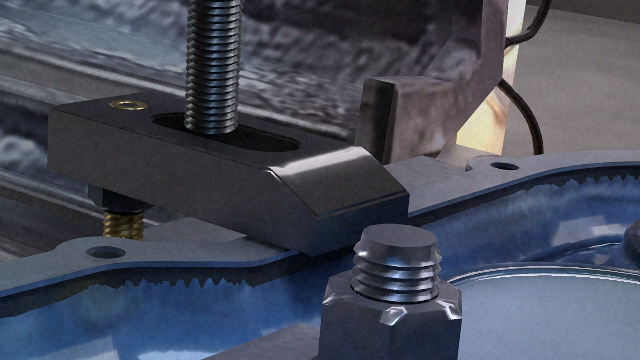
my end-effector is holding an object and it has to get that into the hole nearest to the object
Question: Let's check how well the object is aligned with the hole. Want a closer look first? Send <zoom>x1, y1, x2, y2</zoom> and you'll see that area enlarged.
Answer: <zoom>50, 0, 410, 360</zoom>
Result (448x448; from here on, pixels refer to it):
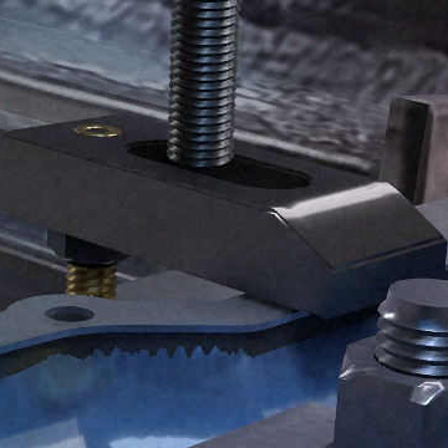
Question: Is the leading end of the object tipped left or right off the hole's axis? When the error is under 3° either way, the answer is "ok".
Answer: ok
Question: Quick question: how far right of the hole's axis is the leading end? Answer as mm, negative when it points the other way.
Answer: -3.5
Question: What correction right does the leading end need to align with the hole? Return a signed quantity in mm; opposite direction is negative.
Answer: 3.5
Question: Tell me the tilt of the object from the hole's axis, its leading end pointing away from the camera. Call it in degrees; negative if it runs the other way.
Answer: 9
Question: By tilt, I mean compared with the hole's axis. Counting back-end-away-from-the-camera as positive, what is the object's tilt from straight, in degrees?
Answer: -9 degrees
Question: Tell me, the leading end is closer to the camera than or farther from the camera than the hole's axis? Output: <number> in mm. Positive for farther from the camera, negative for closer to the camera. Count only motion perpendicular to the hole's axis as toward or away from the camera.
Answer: -0.1
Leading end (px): (200, 153)
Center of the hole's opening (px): (215, 163)
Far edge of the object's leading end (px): (201, 141)
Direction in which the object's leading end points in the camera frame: [-0.07, 0.91, 0.41]
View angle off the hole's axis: 76°
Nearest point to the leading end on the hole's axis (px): (216, 154)
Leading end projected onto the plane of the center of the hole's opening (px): (199, 162)
